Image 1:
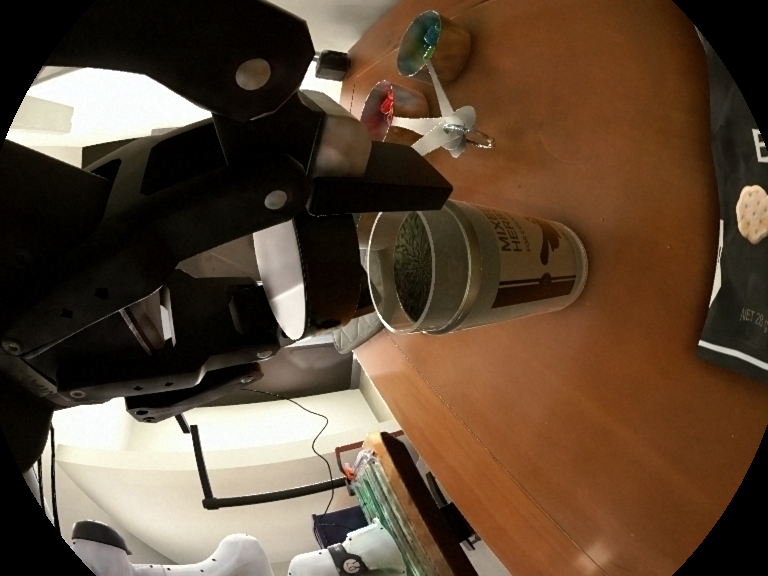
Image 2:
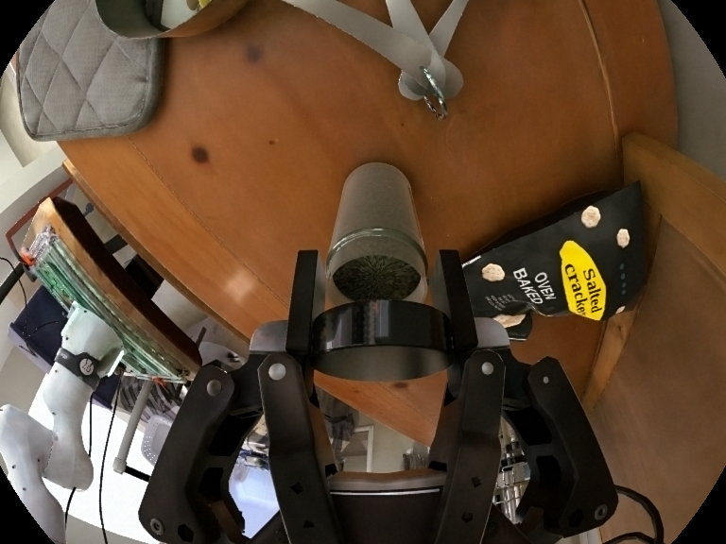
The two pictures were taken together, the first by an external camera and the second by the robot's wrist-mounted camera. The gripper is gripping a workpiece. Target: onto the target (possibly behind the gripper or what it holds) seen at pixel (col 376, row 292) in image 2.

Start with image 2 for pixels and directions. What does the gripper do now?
Tilt the workpiece's back end 15 degrees towards the camera, pivoting on its leading end. Move the workpiece 1.9 mm left and 5.4 mm away from the camera. Then guide it straight on.
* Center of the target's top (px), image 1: [393, 266]
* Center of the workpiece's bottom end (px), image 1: [316, 248]
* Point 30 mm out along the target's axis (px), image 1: [289, 268]
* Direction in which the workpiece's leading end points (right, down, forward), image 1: [0.79, -0.24, 0.57]
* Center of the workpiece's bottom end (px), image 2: [381, 331]
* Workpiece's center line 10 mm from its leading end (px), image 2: [381, 360]
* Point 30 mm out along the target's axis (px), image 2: [375, 359]
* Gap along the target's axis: 22.5 mm
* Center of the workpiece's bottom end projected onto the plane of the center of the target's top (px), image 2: [381, 283]
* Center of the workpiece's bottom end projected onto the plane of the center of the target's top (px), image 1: [390, 248]

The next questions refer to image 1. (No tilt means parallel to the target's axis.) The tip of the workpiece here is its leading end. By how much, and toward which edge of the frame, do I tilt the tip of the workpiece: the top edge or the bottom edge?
10° toward the bottom edge

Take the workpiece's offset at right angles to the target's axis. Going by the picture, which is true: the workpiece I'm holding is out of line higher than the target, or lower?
higher

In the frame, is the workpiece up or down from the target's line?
It's up from the line in the frame.
